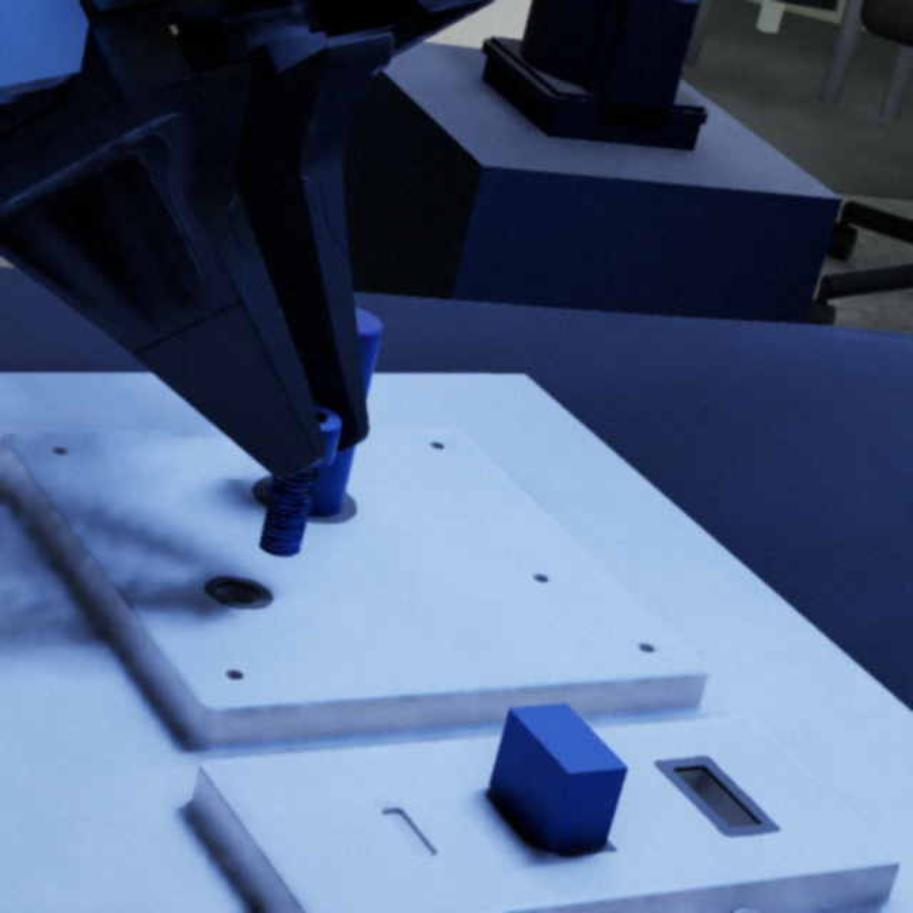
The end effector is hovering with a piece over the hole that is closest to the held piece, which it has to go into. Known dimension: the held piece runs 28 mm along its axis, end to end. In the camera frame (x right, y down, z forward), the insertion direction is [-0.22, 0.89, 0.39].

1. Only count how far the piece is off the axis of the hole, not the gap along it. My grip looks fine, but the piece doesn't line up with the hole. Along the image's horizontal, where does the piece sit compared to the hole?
To the right of it.

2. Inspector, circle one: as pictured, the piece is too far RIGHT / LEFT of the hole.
Right

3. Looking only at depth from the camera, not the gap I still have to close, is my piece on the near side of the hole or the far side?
It's on the far side.

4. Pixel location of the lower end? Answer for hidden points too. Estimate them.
(279, 548)

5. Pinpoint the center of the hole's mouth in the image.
(238, 592)

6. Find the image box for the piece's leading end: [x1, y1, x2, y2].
[258, 538, 300, 558]

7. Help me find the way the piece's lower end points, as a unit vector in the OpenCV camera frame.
[-0.23, 0.89, 0.39]

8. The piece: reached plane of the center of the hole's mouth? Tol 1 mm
No

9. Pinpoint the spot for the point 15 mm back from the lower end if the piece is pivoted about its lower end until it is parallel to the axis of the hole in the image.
(294, 478)

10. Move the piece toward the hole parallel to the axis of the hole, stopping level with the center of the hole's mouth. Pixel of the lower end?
(270, 587)

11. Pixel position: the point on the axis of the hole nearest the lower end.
(247, 552)
